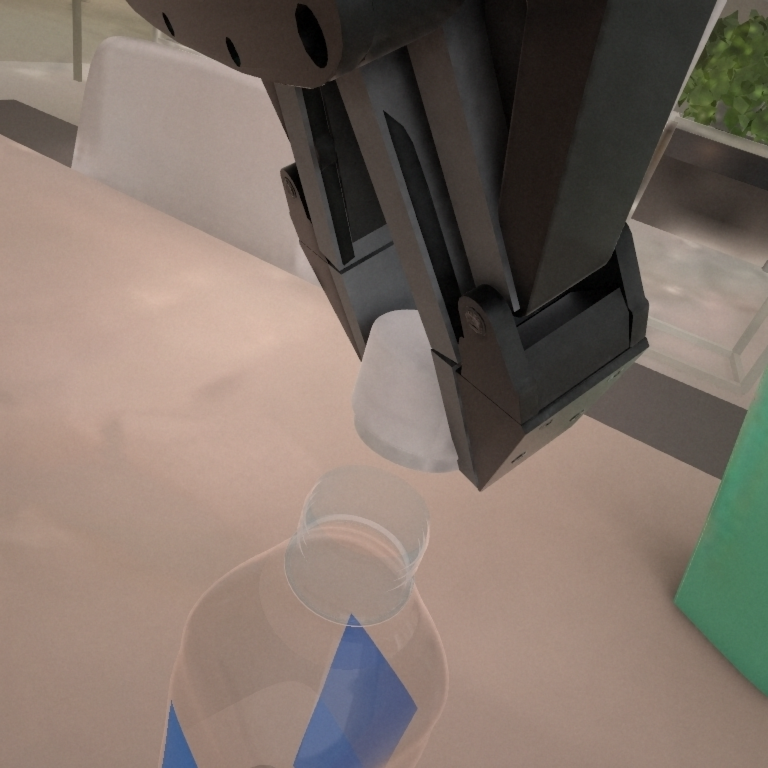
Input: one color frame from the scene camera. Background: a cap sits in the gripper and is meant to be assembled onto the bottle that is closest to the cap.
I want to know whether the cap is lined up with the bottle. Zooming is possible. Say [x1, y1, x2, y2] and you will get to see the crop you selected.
[260, 320, 550, 610]
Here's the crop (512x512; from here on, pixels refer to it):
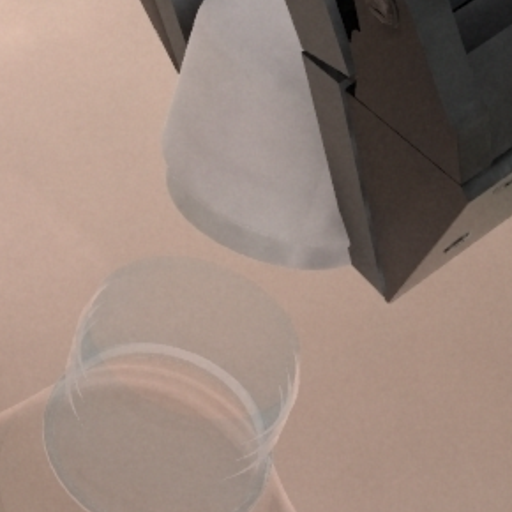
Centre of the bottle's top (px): [192, 343]
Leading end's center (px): [273, 200]
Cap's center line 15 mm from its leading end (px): [306, 102]
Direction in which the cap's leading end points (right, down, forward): [-0.25, 0.85, 0.46]
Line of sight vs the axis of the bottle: 46.0°
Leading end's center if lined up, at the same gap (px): [208, 298]
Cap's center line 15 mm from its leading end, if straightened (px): [308, 107]
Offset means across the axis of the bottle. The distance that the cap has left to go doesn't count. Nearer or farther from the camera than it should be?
farther
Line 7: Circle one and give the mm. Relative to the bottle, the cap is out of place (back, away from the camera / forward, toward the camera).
Back, away from the camera, 22 mm
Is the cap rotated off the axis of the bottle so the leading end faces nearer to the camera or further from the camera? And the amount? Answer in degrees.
Nearer, 4.5°
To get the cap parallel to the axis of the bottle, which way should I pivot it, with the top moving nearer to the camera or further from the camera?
Nearer
